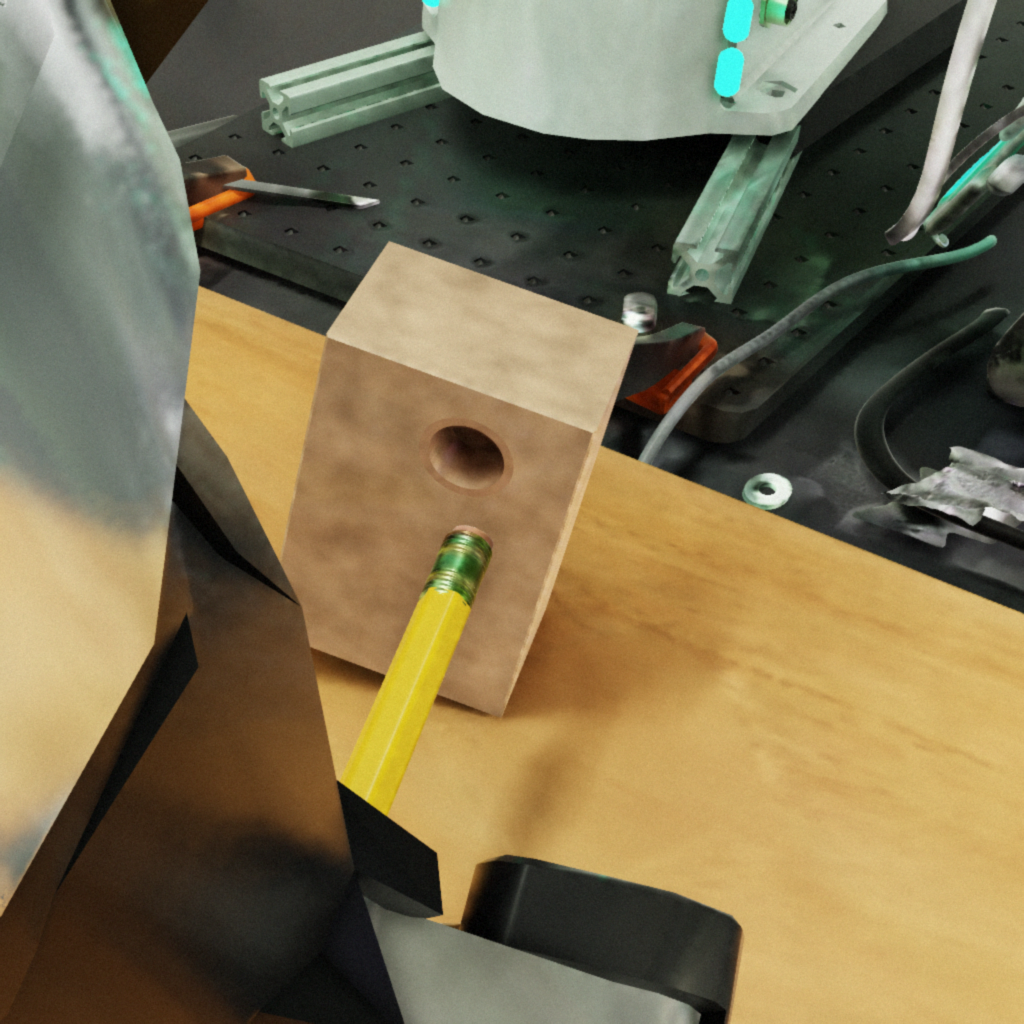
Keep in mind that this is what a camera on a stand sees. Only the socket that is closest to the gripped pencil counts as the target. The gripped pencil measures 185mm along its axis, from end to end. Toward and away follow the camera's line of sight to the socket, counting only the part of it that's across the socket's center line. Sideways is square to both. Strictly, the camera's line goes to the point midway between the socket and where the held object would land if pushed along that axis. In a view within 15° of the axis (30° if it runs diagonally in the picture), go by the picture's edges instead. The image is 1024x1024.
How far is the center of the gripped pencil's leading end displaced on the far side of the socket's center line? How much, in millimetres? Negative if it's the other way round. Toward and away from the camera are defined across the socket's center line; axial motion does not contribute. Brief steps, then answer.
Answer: Leading end at (474, 534), socket at (466, 457)
Gap along the axis ≈ 10.9 mm
Pushed straight in, it lands at (491, 498)
Its miss has a component of 24.9 px farther from the camera
Scale that way ≈ 4.45 px/mm
Offset = 24.9 / 4.45 = 5.6 mm
=> 5.6
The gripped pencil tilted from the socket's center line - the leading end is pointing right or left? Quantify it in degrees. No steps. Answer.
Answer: 2° left
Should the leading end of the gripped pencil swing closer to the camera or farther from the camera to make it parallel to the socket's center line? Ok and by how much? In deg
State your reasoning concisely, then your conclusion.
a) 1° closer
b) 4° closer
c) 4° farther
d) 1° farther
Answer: If it were straight, the gripped pencil would be seen about 40° from end-on
It's seen about 44° from end-on
Its back end leans 44 - 40 = 4° farther from the camera, so its leading end points closer to the camera
=> c
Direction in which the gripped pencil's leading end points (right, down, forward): [0.26, -0.64, 0.73]
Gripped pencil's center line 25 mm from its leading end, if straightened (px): (431, 623)
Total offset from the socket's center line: 9.2 mm
